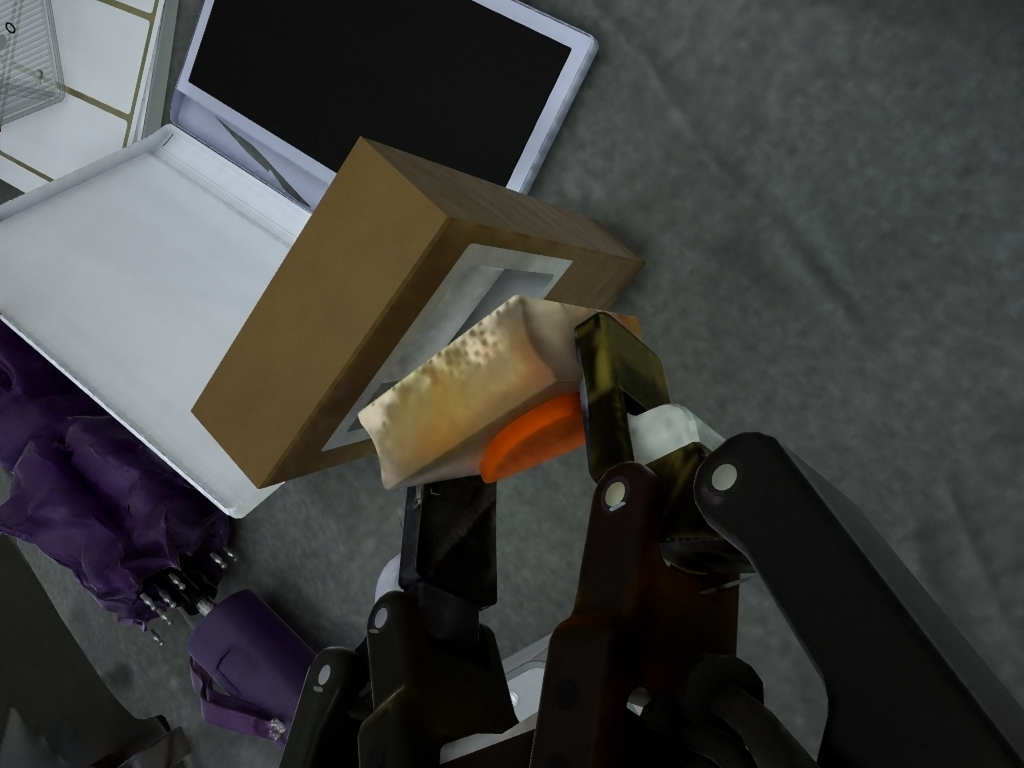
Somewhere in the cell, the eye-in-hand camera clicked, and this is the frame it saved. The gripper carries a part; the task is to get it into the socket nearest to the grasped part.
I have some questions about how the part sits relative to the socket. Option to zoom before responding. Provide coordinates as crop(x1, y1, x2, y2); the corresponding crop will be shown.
crop(140, 0, 760, 620)
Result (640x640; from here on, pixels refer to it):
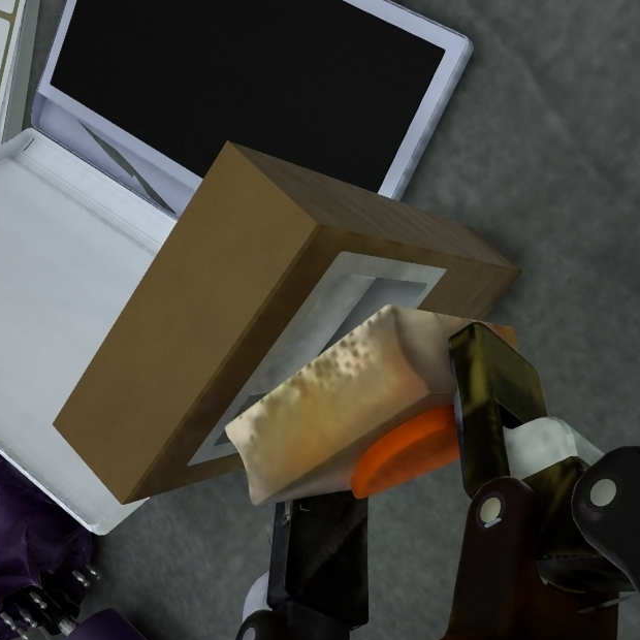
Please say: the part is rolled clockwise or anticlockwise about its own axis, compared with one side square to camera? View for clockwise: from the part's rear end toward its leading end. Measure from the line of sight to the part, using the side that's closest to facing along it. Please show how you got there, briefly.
Across its leading end, its midline runs from (302, 423) to (458, 315)
Square to the camera, that would run from (274, 417) to (474, 329)
So it's rolled about 32° anticlockwise
=> anticlockwise
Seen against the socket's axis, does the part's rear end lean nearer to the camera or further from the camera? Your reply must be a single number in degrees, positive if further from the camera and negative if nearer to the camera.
-4
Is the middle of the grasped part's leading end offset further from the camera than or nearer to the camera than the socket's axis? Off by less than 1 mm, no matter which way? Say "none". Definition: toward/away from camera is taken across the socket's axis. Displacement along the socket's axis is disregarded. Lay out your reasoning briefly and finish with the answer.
Leading end at (374, 373), socket at (329, 358)
Gap along the axis ≈ 18.4 mm
Pushed straight in, it lands at (318, 318)
Its miss has a component of 35.5 px nearer to the camera
Scale that way ≈ 1.44 px/mm
Offset = 35.5 / 1.44 = 24.7 mm
=> nearer
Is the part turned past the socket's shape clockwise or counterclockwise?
counterclockwise
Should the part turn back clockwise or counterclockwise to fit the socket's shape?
clockwise
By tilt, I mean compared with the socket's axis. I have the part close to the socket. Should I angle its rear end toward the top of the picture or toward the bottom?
Top
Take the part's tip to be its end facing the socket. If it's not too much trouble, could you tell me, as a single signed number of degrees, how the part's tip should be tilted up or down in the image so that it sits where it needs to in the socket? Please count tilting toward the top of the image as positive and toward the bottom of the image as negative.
-21°
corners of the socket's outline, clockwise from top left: (338, 273), (428, 283), (322, 418), (212, 446)
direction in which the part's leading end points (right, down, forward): [-0.39, -0.88, 0.28]
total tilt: 21°
